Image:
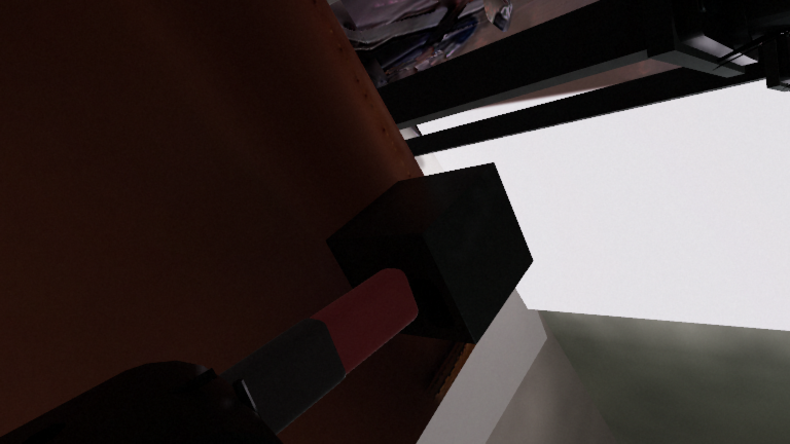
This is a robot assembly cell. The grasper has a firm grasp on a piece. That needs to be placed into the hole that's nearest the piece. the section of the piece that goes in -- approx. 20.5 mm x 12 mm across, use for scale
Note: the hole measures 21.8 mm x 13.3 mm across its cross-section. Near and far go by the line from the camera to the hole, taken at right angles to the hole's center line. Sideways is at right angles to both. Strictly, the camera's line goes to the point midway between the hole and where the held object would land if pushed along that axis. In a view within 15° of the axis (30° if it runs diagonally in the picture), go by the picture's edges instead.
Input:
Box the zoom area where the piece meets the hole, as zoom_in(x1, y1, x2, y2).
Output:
zoom_in(180, 134, 490, 444)
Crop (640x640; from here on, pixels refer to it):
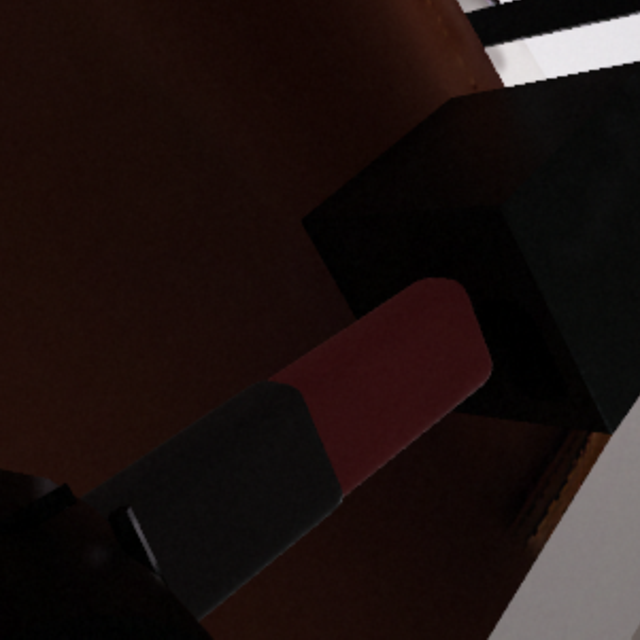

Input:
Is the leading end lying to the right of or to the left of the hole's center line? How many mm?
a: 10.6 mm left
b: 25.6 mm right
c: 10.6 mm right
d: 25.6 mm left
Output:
a

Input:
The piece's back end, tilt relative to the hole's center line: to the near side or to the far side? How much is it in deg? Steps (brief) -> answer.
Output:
If it were straight, the piece would be seen about 57° from end-on
It's seen about 55° from end-on
Its back end leans 57 - 55 = 2° to the near side, so its leading end points to the far side
Answer: Near side, 2°

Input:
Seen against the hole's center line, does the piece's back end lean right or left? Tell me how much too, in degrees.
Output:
Left, 8°
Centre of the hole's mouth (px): (521, 351)
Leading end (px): (464, 320)
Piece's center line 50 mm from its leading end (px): (227, 501)
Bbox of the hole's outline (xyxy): [475, 300, 568, 401]
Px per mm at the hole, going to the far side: 3.3
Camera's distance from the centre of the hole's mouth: 16.5 cm
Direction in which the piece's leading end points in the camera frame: [0.67, -0.41, 0.62]
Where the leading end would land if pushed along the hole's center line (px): (474, 310)
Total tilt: 8°
